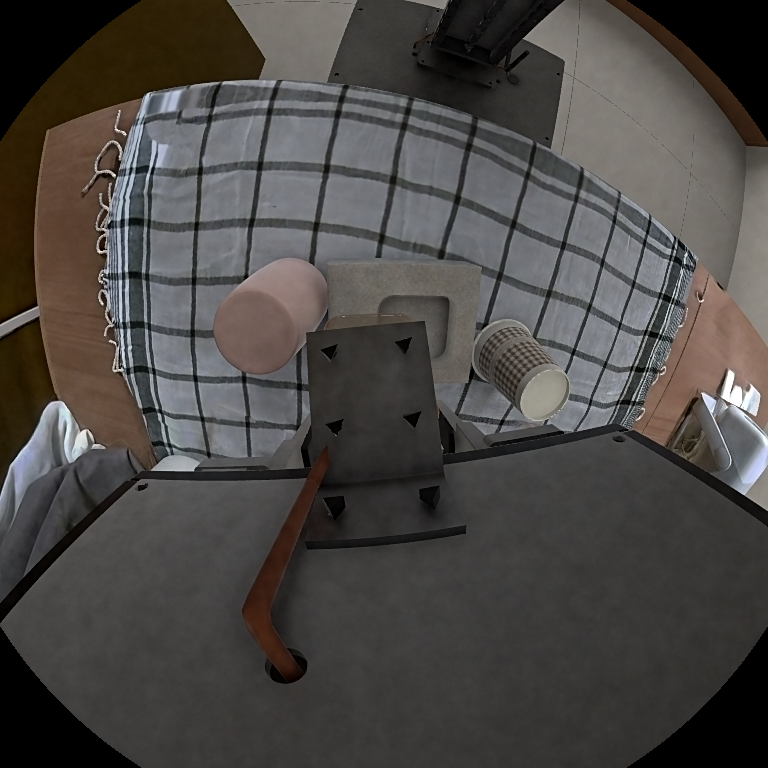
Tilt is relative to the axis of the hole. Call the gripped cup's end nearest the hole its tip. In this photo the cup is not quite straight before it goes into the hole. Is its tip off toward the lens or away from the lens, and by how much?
Toward the lens, 5°
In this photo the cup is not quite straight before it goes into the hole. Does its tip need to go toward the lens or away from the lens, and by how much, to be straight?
Away from the lens, 5°
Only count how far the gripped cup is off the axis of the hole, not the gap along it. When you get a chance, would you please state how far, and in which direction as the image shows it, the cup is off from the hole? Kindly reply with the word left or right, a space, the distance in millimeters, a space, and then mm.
left 38.5 mm
